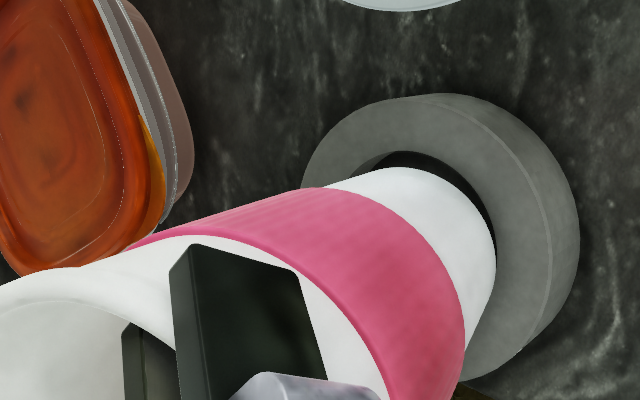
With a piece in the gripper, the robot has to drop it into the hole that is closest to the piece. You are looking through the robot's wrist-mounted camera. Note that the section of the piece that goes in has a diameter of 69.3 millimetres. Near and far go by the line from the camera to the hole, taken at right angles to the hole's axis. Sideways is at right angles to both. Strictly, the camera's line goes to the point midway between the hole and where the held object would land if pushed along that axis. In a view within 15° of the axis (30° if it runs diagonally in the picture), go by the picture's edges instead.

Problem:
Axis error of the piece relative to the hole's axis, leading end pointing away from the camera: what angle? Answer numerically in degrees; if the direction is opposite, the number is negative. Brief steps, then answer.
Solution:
If it were straight, the piece would be seen about 35° from end-on
It's seen about 26° from end-on
Its rear end leans 35 - 26 = 9° closer to the camera, so its leading end points farther from the camera
=> 9
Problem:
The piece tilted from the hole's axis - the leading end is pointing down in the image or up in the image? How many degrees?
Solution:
7° up
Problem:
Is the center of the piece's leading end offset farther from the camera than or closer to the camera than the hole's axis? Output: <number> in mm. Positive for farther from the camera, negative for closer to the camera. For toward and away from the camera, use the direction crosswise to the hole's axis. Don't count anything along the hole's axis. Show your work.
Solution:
Leading end at (404, 256), hole at (408, 244)
Gap along the axis ≈ 7.5 mm
Pushed straight in, it lands at (415, 251)
Its miss has a component of 3.0 px closer to the camera
Scale that way ≈ 2.2 px/mm
Offset = 3.0 / 2.2 = 1.4 mm
=> -1.4
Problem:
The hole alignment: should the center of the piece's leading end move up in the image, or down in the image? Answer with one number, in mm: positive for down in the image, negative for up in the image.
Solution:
-3.5
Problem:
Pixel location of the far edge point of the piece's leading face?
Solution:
(334, 289)
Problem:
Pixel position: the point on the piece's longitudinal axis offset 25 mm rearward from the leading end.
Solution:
(380, 277)
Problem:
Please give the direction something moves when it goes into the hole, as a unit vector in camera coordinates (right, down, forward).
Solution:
[0.61, -0.18, 0.77]
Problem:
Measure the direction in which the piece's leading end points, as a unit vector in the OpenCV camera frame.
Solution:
[0.44, -0.22, 0.87]
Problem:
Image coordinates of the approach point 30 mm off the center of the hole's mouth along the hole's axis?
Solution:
(364, 264)
